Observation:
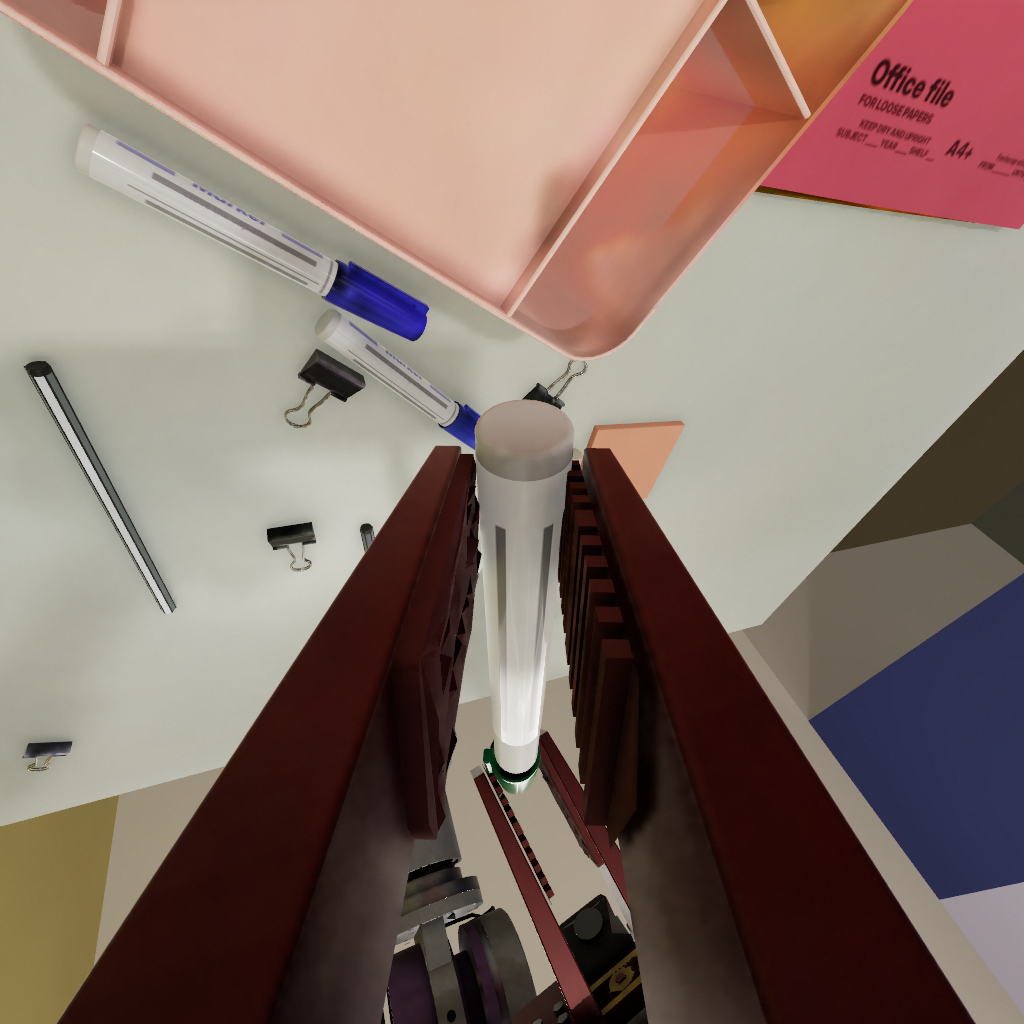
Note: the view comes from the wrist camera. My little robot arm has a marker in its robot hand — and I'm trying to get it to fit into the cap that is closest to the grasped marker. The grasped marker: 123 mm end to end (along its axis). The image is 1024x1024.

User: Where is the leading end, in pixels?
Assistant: (515, 751)
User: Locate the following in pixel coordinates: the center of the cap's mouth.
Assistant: (514, 753)
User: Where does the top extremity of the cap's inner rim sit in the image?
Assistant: (514, 729)
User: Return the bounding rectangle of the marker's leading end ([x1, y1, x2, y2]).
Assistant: [494, 729, 537, 774]
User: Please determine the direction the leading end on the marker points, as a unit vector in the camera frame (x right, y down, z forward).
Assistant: [0.00, 0.70, 0.72]
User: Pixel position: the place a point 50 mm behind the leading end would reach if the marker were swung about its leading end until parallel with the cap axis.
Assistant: (513, 710)
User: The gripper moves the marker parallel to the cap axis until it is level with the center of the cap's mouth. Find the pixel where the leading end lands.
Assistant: (516, 752)
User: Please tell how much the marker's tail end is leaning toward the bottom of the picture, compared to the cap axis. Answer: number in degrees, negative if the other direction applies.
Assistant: -9
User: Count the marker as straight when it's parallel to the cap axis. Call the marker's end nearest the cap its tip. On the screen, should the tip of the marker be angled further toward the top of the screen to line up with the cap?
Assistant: Yes
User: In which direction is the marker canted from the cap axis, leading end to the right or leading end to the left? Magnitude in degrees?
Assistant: left, 1 degree
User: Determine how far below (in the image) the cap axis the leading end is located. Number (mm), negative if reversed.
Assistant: -0.5
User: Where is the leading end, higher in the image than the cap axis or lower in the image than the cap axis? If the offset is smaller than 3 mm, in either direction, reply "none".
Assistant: none
